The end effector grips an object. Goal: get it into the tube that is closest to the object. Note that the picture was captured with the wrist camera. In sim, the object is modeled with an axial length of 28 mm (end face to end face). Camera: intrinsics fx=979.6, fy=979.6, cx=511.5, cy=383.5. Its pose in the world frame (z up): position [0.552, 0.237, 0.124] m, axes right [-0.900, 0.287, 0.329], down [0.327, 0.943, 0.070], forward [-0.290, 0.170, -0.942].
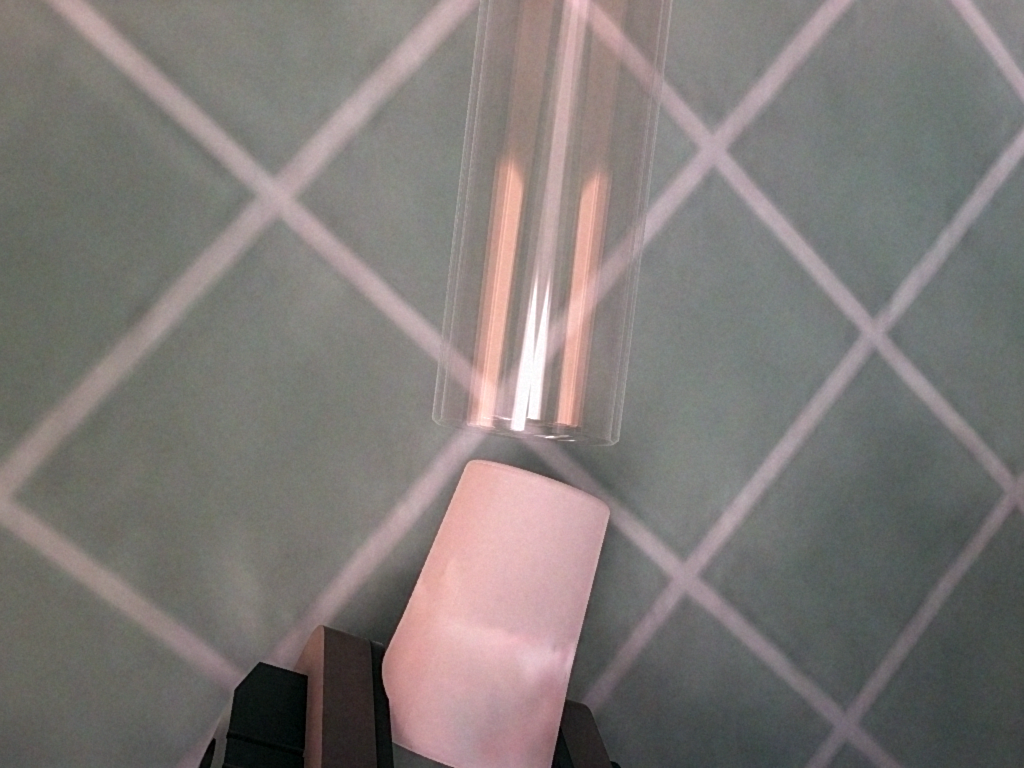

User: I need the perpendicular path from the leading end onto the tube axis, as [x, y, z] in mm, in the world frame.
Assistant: [1.8, -0.8, -1.0]
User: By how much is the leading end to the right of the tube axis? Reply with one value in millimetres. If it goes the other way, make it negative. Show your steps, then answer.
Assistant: Leading end at [539, 483], tube at [524, 431]
Gap along the axis ≈ 5.2 mm
Pushed straight in, it lands at [545, 433]
Its miss has a component of 20.8 px to the right
Scale that way ≈ 9.49 px/mm
Offset = 20.8 / 9.49 = 2.2 mm
Answer: 2.2
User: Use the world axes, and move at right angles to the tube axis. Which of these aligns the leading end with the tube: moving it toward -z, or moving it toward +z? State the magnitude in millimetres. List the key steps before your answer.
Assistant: Move to the right ≈ -2.2 mm, along [-0.85, 0.39, 0.36]
Move away from the viewer ≈ 0.2 mm, along [-0.33, 0.15, -0.93]
z: -2.2 × 0.36 + 0.2 × -0.93 = -1.0 mm
Answer: -z, 1.0 mm
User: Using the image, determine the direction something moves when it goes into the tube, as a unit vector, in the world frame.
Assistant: [-0.42, -0.91, 0.00]
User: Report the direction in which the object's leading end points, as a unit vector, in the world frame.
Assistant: [-0.65, -0.75, -0.15]
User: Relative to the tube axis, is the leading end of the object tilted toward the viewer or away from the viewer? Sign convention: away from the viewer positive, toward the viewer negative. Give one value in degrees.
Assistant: 14
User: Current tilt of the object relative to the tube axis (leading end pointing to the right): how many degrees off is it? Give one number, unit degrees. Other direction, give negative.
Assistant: 12
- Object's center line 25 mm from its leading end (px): [461, 718]
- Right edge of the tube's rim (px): [610, 441]
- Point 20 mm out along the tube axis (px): [502, 617]
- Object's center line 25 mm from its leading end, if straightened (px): [511, 715]
